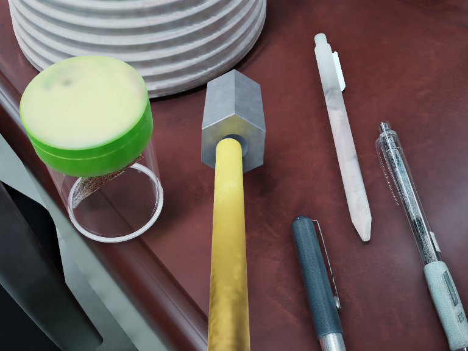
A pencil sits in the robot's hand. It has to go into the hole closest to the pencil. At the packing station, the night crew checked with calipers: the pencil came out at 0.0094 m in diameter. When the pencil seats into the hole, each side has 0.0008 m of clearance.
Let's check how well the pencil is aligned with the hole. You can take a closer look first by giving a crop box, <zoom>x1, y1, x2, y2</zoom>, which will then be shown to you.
<zoom>190, 110, 290, 210</zoom>
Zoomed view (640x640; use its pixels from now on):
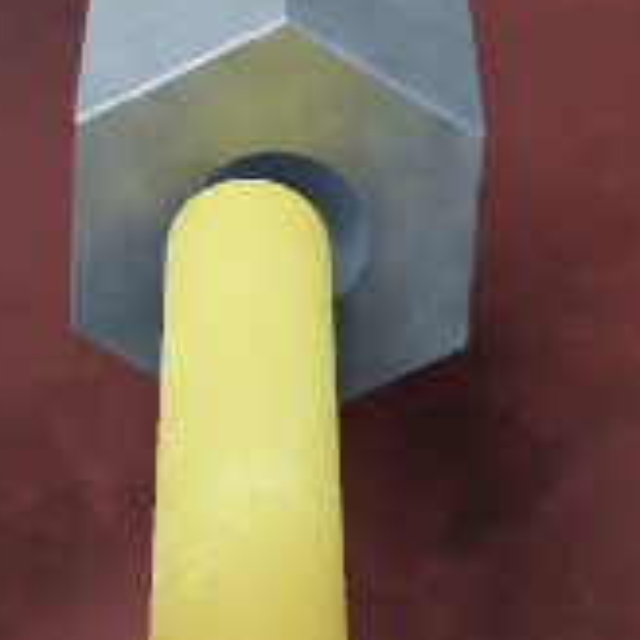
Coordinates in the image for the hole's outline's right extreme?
(368, 238)
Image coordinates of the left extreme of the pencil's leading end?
(167, 251)
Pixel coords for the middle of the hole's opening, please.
(274, 237)
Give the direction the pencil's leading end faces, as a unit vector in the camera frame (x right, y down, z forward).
[-0.01, -0.50, 0.87]
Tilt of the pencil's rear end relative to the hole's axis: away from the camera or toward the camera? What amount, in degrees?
away, 1°
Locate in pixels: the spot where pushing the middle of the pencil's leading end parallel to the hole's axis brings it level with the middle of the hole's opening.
(248, 237)
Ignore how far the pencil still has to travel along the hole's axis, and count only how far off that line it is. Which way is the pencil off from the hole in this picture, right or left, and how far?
Left, 1.5 mm
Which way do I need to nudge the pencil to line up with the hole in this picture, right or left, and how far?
Right, 1.5 mm
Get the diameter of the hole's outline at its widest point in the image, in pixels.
187 px
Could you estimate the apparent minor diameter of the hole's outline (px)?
168 px
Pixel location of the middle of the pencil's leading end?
(248, 252)
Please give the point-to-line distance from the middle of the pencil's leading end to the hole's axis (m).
0.0015 m
